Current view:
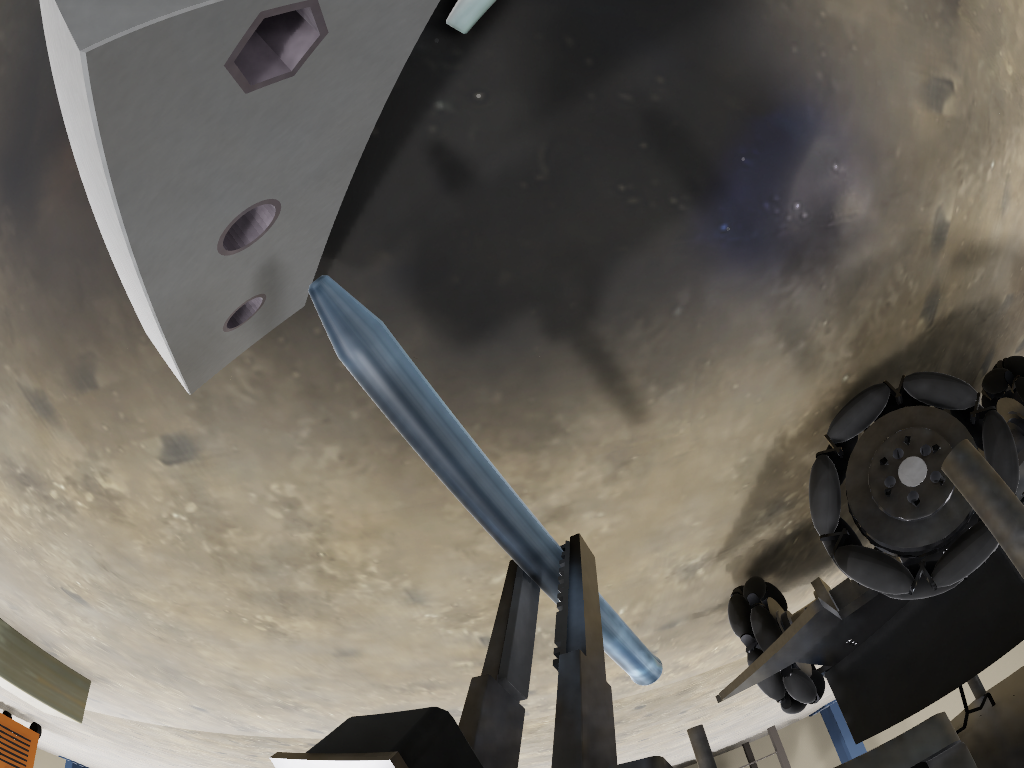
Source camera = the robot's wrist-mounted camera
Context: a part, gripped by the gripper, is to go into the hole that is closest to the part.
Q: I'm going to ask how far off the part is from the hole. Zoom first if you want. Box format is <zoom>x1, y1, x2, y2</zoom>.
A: <zoom>150, 130, 470, 450</zoom>
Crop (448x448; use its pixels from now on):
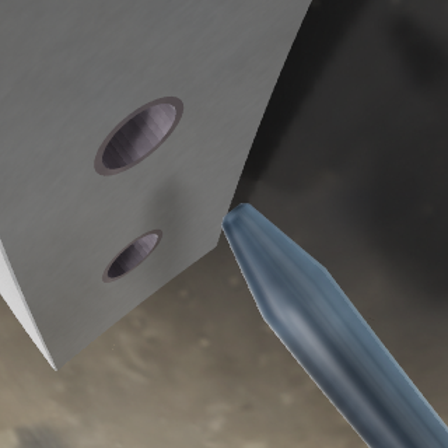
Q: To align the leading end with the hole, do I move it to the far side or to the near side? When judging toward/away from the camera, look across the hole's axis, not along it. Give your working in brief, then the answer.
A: Leading end at (232, 210), hole at (139, 136)
Gap along the axis ≈ 21.4 mm
Pushed straight in, it lands at (166, 127)
Its miss has a component of 9.6 px to the far side
Scale that way ≈ 2.15 px/mm
Offset = 9.6 / 2.15 = 4.5 mm
=> near side
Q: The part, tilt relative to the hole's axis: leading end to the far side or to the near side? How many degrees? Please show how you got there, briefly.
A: If it were straight, the part would be seen about 75° from end-on
It's seen about 89° from end-on
Its back end leans 89 - 75 = 14° to the far side, so its leading end points to the near side
=> 14° to the near side
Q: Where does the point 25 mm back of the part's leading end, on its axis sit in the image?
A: (312, 317)
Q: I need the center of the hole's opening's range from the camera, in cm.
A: 12.8 cm
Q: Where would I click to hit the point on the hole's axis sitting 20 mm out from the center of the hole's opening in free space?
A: (201, 217)
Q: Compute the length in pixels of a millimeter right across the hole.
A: 5.6
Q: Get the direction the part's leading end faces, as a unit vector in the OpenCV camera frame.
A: [-0.53, -0.76, -0.38]
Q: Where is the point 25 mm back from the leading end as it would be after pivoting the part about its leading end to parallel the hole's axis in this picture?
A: (318, 314)
